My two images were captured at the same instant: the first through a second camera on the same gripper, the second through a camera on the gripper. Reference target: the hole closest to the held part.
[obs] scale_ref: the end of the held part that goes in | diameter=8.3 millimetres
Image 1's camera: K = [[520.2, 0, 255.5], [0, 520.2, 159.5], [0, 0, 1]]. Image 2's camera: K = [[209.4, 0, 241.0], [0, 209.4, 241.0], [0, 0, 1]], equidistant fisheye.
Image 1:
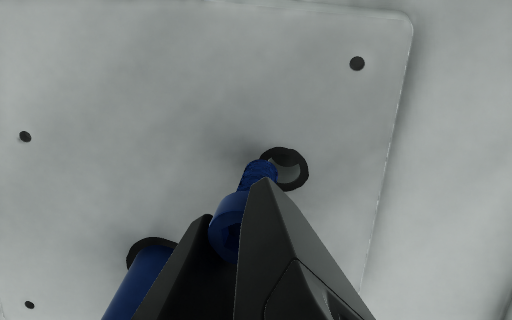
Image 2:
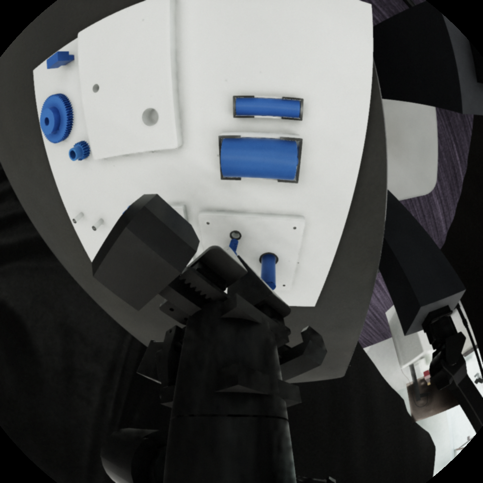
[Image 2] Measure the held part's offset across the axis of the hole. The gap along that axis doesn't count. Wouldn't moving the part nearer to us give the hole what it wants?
Yes
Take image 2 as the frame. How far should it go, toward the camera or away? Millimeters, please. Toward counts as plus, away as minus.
+5 mm
